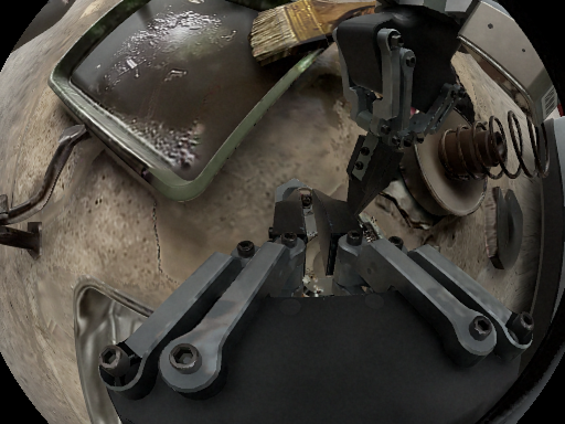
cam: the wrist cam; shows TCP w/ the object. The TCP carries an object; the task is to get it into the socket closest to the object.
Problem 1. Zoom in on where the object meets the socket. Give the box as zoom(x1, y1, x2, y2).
zoom(230, 150, 350, 270)
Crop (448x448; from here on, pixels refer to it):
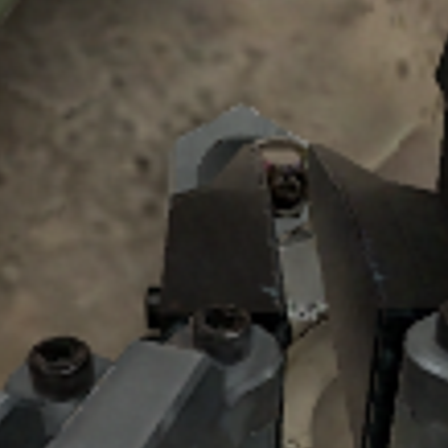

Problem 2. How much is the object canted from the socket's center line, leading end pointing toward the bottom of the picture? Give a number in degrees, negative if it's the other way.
-23.9

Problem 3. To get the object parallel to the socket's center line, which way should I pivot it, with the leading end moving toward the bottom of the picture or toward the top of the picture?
Down

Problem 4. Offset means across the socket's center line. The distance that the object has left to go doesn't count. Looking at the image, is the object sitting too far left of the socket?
No

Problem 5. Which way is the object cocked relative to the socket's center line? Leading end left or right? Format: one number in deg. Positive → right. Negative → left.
+2.4

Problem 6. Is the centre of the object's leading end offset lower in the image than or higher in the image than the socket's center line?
Lower

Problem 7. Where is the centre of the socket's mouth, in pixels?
[243, 180]

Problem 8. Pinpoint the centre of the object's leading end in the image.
[275, 176]

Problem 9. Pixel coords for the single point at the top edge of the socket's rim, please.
[242, 134]

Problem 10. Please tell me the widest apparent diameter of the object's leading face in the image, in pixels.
84 px

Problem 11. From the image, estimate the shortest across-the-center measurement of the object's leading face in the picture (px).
79 px

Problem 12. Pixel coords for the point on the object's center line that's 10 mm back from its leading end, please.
[285, 194]

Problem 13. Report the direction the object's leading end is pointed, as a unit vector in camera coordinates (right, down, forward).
[-0.06, -0.35, 0.94]

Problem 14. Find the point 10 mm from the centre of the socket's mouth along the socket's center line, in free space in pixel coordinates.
[252, 174]

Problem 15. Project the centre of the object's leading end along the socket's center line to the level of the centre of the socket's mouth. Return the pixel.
[251, 190]

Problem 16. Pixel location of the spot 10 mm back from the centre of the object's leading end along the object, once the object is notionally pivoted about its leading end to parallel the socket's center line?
[288, 168]

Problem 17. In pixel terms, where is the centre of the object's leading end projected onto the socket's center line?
[265, 164]
